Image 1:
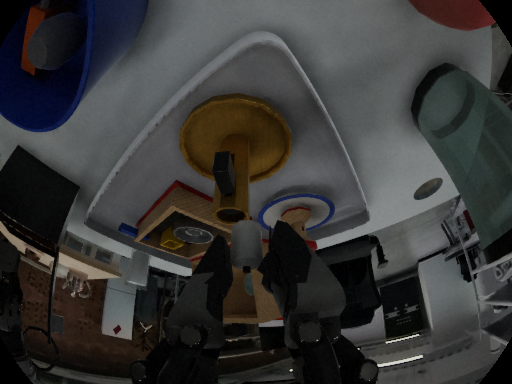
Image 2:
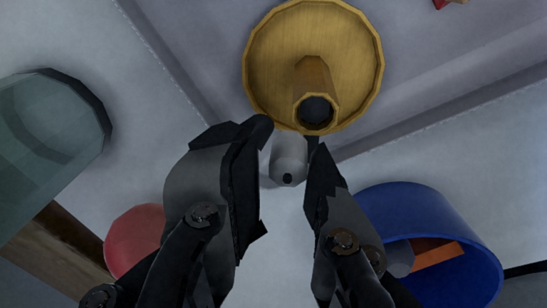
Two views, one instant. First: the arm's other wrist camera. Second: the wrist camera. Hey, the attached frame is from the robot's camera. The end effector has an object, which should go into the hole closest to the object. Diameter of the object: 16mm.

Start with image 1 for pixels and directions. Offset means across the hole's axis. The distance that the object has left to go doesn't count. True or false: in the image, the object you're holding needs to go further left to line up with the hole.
True
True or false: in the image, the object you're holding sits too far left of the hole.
False
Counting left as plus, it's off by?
-10 mm
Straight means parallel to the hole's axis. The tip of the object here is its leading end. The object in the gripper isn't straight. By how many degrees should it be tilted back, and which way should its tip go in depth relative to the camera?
4.9°, tip toward the camera
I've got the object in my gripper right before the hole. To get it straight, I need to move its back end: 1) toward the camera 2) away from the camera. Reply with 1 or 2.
2
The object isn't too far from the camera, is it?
No, it isn't.
